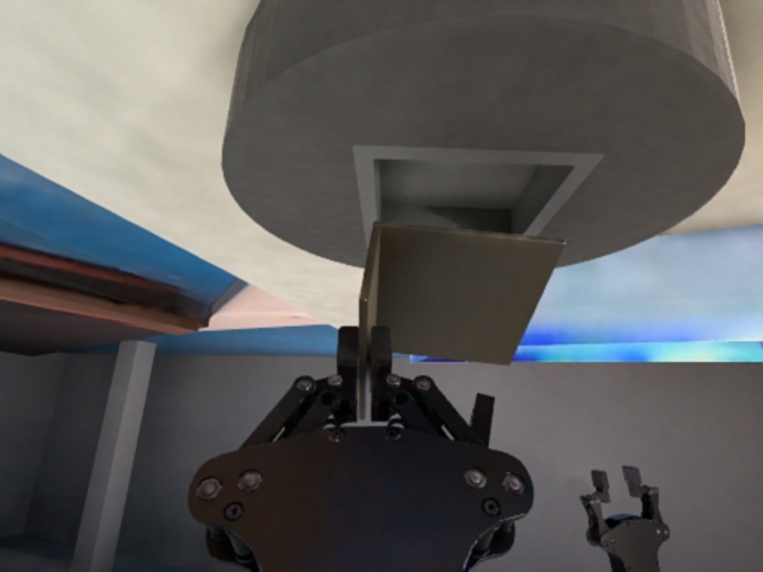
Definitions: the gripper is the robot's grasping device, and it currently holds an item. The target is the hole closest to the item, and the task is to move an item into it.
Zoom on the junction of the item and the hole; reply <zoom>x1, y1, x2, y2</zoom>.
<zoom>230, 20, 670, 460</zoom>
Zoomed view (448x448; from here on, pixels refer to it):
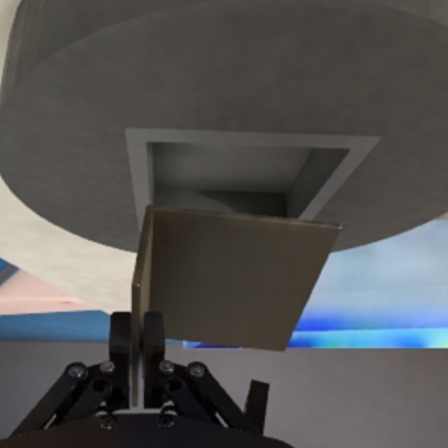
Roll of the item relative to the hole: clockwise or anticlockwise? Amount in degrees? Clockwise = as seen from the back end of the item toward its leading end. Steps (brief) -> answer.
Across its leading end, its midline runs from (143, 277) to (308, 294)
Matched to the hole, that would run from (143, 278) to (308, 293)
So it's rolled about 1° clockwise
=> 1° clockwise
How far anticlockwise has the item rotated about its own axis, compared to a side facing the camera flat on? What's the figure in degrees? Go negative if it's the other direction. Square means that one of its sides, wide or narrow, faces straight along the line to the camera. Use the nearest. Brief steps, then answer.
Across its leading end, its midline runs from (143, 277) to (308, 294)
Square to the camera, that would run from (144, 286) to (311, 285)
So it's rolled about 9° clockwise
=> -9
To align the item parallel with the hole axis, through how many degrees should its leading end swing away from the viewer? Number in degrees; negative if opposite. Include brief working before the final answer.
If it were straight, the item would be seen about 76° from end-on
It's seen about 48° from end-on
Its back end leans 76 - 48 = 28° toward the viewer, so its leading end points away from the viewer
=> -28
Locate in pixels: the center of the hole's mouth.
(230, 196)
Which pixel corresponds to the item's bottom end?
(225, 286)
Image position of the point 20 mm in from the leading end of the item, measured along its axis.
(225, 323)
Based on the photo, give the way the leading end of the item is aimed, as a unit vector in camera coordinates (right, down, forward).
[0.10, -0.72, 0.69]
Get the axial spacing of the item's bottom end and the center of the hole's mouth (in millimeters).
42.4
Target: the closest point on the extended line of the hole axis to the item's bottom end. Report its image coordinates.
(230, 286)
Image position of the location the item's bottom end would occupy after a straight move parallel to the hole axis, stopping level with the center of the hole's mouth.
(226, 195)
